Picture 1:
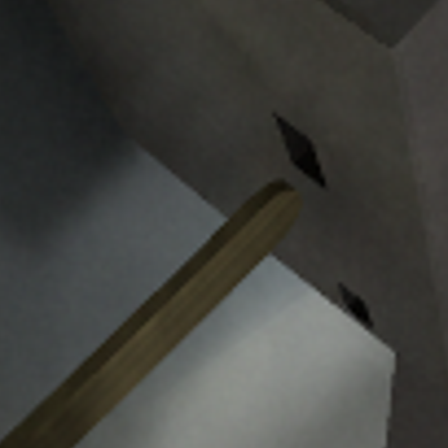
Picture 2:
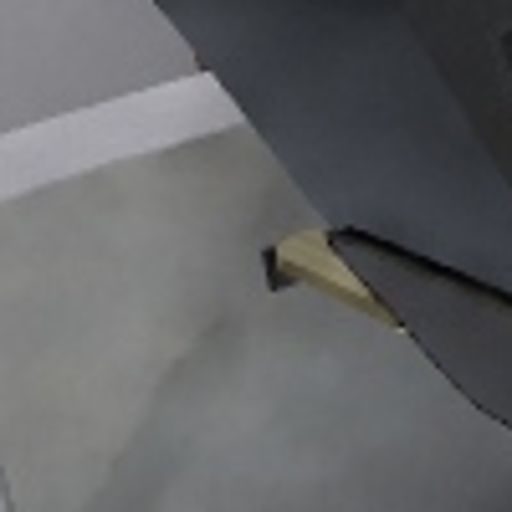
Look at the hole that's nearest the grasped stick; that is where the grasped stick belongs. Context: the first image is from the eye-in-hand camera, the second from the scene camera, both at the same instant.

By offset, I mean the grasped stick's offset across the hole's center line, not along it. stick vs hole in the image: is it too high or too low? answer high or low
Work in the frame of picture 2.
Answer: high

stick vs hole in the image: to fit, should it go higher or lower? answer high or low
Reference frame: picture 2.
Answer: low

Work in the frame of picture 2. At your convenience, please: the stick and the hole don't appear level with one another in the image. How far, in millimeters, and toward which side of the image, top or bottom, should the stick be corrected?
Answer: Toward the bottom, 0.7 mm

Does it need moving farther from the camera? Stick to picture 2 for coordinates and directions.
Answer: Yes.

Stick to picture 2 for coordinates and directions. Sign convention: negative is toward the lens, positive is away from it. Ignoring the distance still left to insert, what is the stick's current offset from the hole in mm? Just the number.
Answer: -5.7
